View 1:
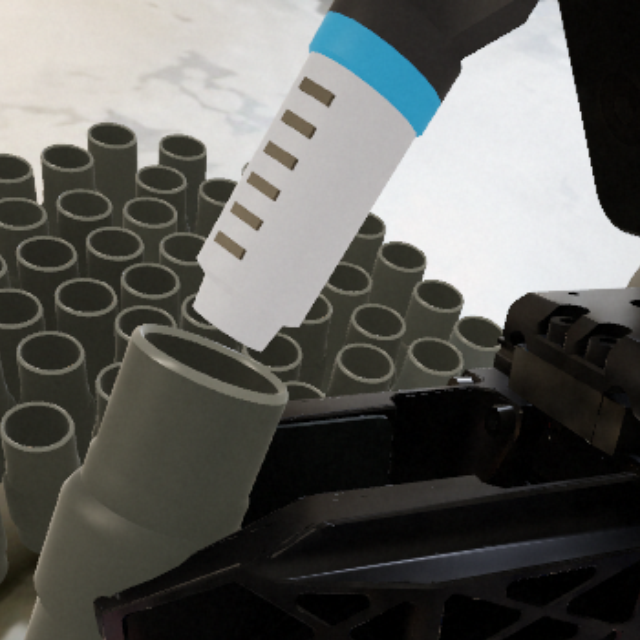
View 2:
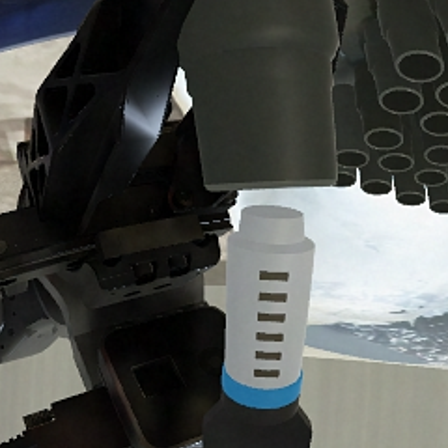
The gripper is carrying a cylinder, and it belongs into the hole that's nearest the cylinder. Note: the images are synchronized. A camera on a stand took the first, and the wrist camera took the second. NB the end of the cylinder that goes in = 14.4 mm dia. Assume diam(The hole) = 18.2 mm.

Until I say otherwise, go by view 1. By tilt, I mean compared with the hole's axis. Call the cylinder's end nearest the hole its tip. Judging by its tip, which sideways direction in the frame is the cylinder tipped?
Left
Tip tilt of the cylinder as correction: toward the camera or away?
As correction, the tip should be tilted 2° away from the camera.
